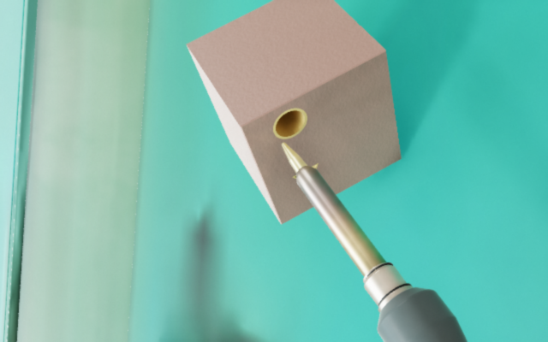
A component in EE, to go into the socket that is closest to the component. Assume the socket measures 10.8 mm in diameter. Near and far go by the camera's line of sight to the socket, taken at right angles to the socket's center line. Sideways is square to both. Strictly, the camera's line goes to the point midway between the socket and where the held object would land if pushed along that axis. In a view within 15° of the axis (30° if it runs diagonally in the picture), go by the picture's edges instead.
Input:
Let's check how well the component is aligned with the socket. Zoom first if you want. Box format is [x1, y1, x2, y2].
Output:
[220, 80, 320, 180]
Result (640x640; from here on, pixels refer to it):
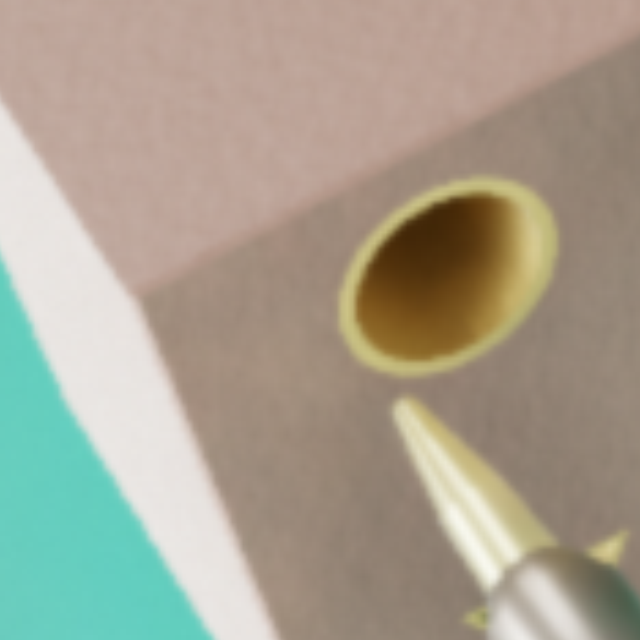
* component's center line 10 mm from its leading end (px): (494, 531)
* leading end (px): (399, 401)

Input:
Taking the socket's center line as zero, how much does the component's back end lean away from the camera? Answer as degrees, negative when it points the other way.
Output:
8

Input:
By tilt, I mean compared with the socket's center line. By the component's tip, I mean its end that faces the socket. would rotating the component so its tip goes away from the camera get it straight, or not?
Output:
yes

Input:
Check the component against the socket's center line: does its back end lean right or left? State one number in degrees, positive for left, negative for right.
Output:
-1

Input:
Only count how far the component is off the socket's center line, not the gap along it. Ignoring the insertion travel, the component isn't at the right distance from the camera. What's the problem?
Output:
It's too far from the camera.
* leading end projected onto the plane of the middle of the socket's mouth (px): (371, 362)
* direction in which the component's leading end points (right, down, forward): [-0.48, -0.69, 0.55]
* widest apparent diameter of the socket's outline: 206 px
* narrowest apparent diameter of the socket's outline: 141 px
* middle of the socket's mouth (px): (448, 278)
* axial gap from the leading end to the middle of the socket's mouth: 3.4 mm
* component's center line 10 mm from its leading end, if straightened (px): (483, 520)
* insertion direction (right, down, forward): [-0.42, -0.63, 0.65]
